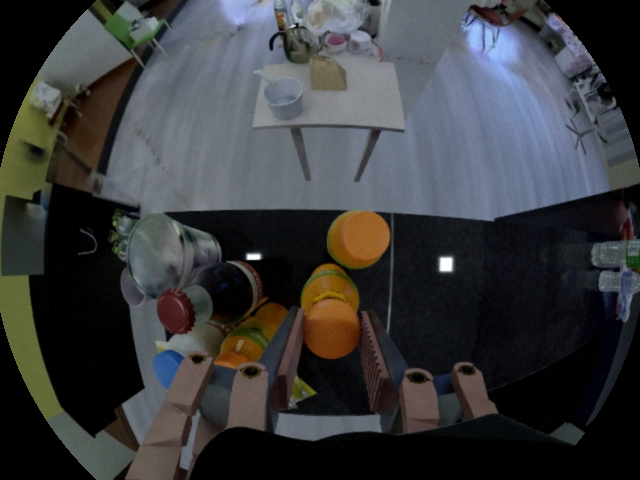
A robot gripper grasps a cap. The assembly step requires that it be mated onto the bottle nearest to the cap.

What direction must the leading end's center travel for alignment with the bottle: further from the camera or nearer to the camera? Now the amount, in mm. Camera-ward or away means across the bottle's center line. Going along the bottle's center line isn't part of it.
4 mm nearer

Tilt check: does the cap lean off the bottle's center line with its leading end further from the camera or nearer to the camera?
further

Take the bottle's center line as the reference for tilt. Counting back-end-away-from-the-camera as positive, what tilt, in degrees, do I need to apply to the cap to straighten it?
6 degrees
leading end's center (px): (331, 325)
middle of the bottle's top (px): (330, 315)
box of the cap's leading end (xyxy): [304, 299, 358, 351]
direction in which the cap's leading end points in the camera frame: [0.03, 0.16, 0.99]
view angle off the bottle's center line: 16°
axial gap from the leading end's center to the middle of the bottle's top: 9 mm
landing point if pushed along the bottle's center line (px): (331, 321)
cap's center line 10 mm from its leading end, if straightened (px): (331, 331)
